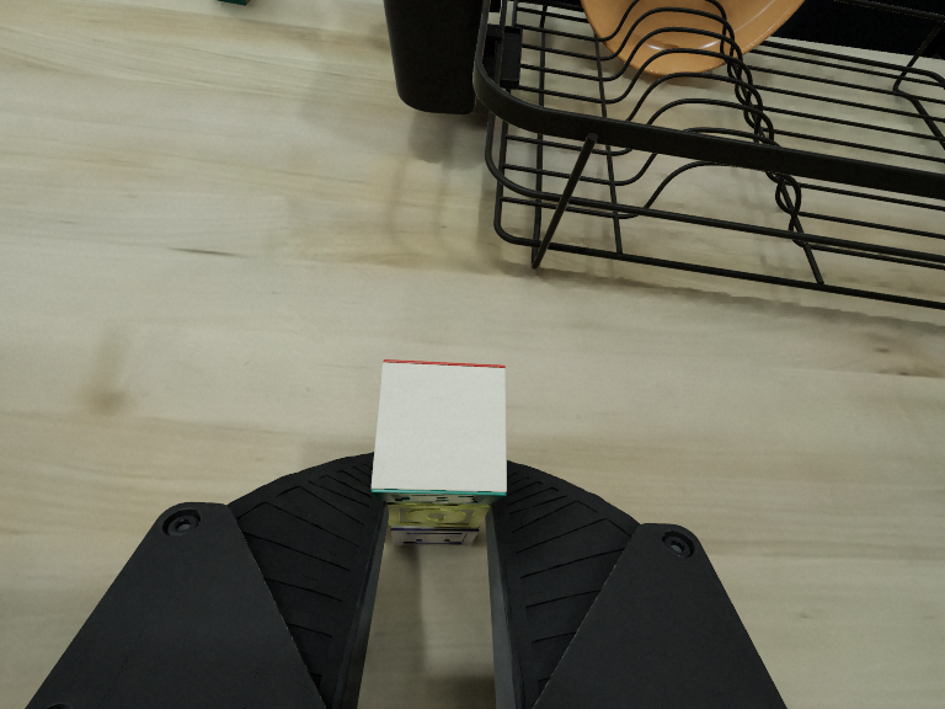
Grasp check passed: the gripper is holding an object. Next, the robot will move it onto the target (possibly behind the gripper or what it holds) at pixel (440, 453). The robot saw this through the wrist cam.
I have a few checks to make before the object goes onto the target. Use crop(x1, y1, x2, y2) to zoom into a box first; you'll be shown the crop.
crop(330, 360, 550, 580)
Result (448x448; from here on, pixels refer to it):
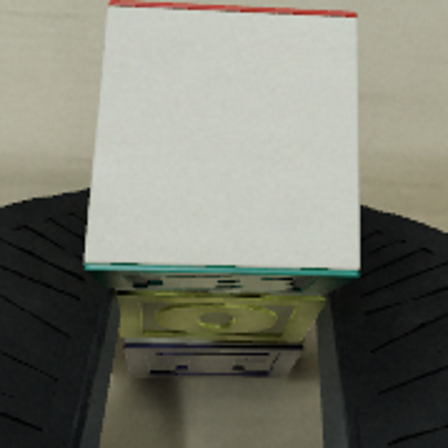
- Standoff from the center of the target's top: 4.8 mm

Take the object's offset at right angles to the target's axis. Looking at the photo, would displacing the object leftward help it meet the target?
No

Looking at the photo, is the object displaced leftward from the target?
Yes
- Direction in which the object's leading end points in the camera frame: [-0.09, 0.36, 0.93]
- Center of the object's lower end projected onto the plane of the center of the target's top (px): (220, 190)

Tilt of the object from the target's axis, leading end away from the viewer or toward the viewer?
Away

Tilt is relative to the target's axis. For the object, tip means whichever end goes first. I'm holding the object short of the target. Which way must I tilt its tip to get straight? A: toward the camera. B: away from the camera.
A
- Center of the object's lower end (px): (222, 178)
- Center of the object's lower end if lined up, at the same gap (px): (226, 179)
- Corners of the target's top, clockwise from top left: (130, 89), (325, 98), (328, 302), (110, 296)
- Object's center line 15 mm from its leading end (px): (225, 157)
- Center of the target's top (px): (224, 190)
